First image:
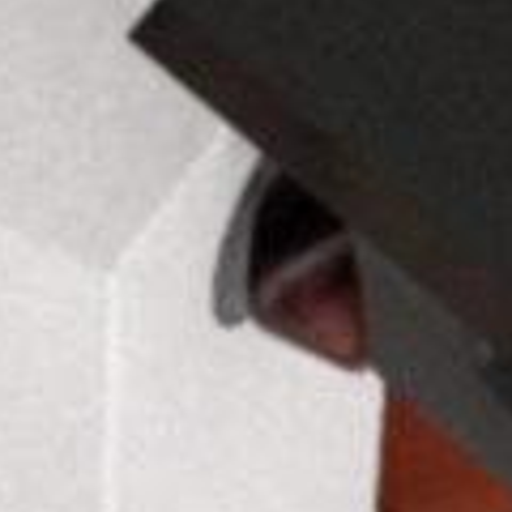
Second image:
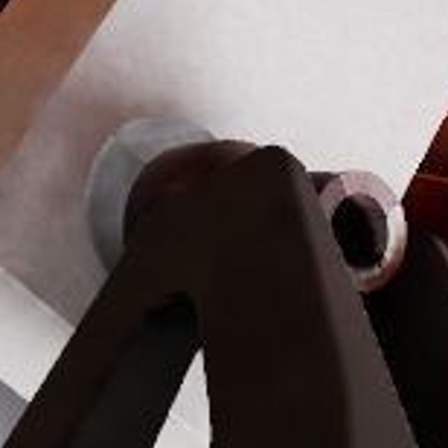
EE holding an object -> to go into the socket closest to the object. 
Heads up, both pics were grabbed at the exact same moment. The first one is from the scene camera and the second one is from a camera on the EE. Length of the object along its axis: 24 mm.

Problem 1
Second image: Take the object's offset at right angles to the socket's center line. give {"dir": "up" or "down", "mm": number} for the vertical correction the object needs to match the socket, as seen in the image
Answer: {"dir": "up", "mm": 1.7}
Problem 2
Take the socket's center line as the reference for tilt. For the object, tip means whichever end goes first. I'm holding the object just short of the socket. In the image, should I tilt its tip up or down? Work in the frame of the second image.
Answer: Down
